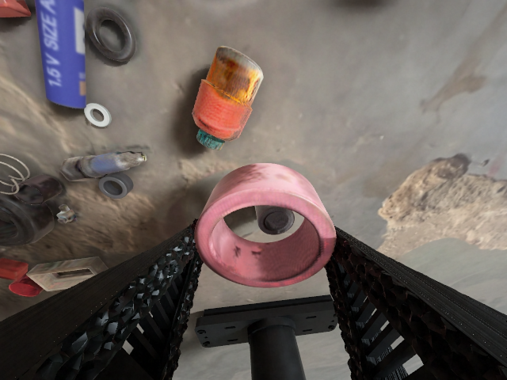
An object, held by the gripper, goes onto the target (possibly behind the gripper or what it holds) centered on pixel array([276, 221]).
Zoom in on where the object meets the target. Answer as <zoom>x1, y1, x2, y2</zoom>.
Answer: <zoom>160, 150, 320, 310</zoom>
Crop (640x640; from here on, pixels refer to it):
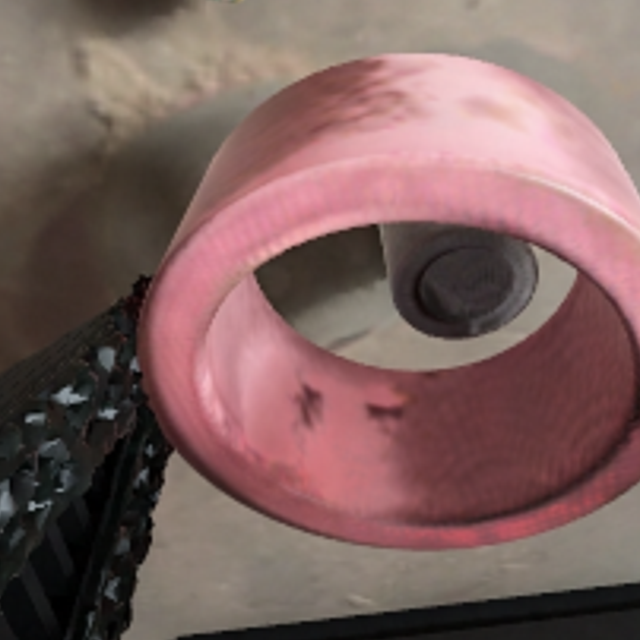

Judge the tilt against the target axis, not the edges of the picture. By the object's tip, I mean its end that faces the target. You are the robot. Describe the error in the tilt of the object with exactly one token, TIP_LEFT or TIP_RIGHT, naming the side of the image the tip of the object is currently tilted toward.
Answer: TIP_RIGHT

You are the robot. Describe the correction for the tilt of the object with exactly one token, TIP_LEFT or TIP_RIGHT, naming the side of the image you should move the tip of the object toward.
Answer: TIP_LEFT

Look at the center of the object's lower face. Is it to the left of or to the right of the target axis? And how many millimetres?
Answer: left, 7.3 mm

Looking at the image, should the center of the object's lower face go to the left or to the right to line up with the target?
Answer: right

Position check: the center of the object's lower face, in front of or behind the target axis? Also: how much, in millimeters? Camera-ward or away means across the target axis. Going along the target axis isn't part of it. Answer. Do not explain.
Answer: in front, 16.7 mm

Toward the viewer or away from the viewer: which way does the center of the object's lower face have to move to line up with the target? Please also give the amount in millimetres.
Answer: away, 16.7 mm
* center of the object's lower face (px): (412, 253)
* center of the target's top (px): (466, 286)
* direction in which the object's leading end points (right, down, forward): [0.04, -0.51, 0.86]
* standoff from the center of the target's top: 7.2 mm
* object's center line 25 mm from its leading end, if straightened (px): (440, 370)
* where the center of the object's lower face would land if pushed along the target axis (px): (406, 227)
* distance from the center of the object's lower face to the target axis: 18.2 mm
